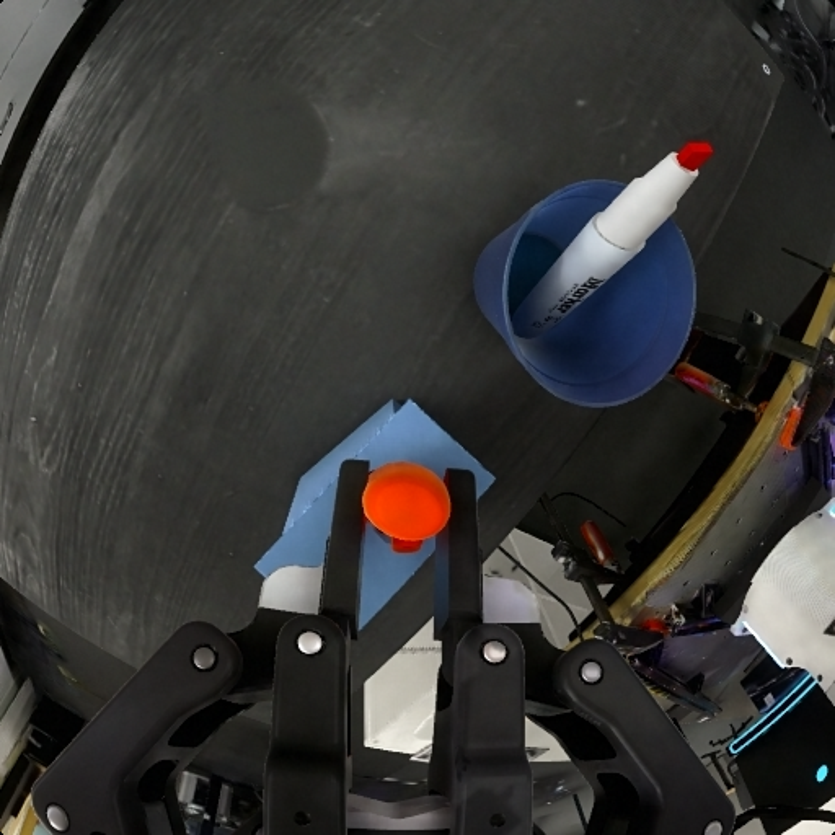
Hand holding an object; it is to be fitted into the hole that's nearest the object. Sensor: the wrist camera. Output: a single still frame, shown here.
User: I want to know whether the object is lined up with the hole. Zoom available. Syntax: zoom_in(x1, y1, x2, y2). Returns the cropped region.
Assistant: zoom_in(300, 360, 510, 570)
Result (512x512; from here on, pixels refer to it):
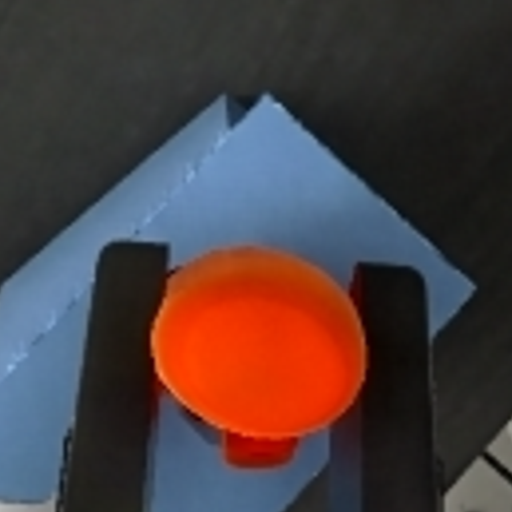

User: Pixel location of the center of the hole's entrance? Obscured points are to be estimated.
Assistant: (234, 341)

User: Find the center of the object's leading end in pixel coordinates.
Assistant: (244, 317)

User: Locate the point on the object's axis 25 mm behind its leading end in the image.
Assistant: (253, 338)

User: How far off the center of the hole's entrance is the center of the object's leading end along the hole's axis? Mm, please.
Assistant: Hard to tell when looking along the axis: probably 0 to 8 mm. A side view would settle it.

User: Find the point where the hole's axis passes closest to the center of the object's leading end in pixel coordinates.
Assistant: (235, 341)

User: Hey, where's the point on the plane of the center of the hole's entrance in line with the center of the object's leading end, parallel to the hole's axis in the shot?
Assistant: (243, 317)

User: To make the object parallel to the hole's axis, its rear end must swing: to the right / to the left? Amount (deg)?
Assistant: Right, 4.8°

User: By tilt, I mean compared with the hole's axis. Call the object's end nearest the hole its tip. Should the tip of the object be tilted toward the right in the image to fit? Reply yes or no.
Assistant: no

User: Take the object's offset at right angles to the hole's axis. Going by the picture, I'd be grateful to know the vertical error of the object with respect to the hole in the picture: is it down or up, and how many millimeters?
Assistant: Up, 3 mm

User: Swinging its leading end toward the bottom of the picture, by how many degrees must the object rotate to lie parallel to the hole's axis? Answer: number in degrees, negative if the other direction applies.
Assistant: 3.5

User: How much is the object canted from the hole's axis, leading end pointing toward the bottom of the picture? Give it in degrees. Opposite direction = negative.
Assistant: -3.5

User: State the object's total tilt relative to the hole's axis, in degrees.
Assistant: 5.9°
